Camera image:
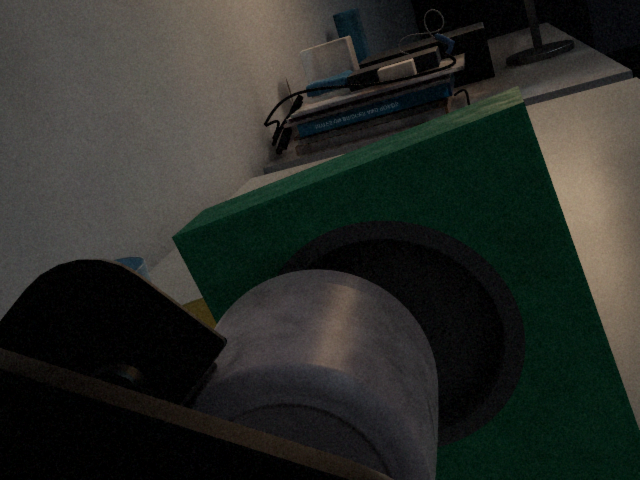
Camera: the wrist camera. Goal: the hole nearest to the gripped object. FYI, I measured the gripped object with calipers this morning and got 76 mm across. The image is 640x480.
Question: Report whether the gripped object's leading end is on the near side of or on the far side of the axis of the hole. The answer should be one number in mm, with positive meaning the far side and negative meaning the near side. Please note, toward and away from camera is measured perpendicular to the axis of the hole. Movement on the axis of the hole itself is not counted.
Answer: +6.9
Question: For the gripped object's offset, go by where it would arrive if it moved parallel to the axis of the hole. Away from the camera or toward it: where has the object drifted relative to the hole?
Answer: Away from it
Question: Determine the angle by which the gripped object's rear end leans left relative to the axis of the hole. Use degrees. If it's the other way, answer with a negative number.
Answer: -4
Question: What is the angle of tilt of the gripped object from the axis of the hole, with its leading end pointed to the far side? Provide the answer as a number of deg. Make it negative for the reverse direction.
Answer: +19
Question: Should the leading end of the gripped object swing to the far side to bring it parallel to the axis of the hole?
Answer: No
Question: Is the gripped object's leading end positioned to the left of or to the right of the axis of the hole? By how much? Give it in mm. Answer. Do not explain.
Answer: 18.0 mm left
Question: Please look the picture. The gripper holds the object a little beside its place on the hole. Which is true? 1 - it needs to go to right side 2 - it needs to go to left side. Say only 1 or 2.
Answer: 1
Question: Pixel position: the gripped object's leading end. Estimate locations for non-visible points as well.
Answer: [317, 386]
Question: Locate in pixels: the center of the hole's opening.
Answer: [388, 343]
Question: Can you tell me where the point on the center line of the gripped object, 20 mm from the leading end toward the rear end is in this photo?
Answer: [313, 406]
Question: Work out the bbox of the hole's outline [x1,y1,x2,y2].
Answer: [279, 239, 504, 436]
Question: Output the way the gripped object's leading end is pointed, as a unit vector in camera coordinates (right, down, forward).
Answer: [0.06, -0.07, 1.00]
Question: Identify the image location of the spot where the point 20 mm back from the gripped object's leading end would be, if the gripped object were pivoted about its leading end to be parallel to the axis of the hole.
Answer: [302, 424]
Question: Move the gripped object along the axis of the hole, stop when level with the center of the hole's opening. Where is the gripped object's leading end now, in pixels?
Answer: [334, 343]
